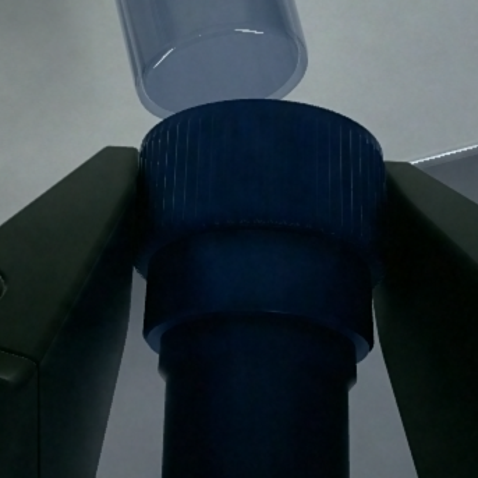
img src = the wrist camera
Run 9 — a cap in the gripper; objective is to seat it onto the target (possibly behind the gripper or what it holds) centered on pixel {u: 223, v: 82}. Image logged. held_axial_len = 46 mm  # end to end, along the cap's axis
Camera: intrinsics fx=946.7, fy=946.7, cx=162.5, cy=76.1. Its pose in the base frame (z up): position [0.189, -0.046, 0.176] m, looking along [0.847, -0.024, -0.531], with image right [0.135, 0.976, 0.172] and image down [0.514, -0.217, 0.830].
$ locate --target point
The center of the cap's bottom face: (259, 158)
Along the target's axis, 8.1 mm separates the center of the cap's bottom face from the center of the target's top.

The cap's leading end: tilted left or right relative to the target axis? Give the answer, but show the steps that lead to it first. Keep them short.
Leading end at (259, 158)
30 mm back along its center line: (255, 428)
If it were straight, that would be at (328, 424)
The difference has a component of 71.4 px left
At about 10.11 px/mm, that's 71.4 / 10.11 = 7.1 mm
Its tail end leans asin(7.1 / 30) = 14° that way, so its leading end points right
=> Right
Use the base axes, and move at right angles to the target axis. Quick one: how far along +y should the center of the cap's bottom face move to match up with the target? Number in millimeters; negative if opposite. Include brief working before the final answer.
Move right ≈ -1.8 mm, along [-0.05, 1.00, 0.00]
Move to the far side ≈ -5.2 mm, along [1.00, 0.05, 0.00]
y: -1.8 × 1.0 + -5.2 × 0.05 = -2.1 mm
=> -2.1
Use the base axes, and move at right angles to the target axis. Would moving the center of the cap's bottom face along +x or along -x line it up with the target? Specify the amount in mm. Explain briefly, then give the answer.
Move right ≈ -1.8 mm, along [-0.05, 1.00, 0.00]
Move to the far side ≈ -5.2 mm, along [1.00, 0.05, 0.00]
x: -1.8 × -0.05 + -5.2 × 1.0 = -5.1 mm
=> -x, 5.1 mm
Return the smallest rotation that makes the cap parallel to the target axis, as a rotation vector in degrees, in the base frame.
[-14, 2, 0]
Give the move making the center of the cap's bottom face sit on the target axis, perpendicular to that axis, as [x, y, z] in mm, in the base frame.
[-5.1, -2.1, 0.0]
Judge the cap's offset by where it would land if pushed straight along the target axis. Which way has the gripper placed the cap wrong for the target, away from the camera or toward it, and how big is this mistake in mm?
Away from the camera, 5.2 mm.
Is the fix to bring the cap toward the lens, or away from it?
Toward the lens, 5.2 mm.
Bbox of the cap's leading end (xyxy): [140, 96, 382, 209]
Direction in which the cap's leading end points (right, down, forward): [0.07, -0.84, 0.53]
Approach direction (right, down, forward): [-0.17, -0.83, 0.53]
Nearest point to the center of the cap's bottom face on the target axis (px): (238, 142)
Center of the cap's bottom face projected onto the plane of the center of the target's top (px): (244, 99)
